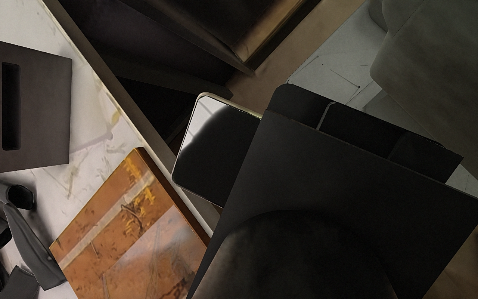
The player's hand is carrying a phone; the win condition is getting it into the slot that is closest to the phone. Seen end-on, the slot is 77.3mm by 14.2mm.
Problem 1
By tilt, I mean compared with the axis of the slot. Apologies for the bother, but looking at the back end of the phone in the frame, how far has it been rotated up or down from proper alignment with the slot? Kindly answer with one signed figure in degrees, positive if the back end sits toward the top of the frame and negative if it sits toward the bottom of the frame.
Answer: -14°
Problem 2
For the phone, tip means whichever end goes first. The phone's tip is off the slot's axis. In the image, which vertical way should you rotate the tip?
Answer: Down
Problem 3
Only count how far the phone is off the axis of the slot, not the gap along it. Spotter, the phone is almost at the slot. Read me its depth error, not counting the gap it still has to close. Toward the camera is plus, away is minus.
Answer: -25.9 mm
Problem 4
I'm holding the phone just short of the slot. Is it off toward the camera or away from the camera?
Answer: It's off away from the camera.
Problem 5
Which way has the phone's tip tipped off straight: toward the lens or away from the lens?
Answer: Toward the lens, by 13°.
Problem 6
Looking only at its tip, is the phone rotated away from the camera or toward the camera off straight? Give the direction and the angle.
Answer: Toward the camera, 13°
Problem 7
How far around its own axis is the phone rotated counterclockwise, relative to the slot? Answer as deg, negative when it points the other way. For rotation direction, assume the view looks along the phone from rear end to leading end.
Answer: 4
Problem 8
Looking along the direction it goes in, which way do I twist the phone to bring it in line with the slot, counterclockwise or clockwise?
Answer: Twist it 4° clockwise.
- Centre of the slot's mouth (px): (11, 107)
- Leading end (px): (185, 137)
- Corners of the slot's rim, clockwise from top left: (1, 61), (21, 65), (20, 149), (2, 151)
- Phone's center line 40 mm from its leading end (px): (233, 159)
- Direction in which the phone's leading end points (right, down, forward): [-0.90, -0.41, 0.13]
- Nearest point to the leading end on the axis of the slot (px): (163, 135)
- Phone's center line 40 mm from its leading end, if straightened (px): (233, 146)
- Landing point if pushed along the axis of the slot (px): (43, 112)
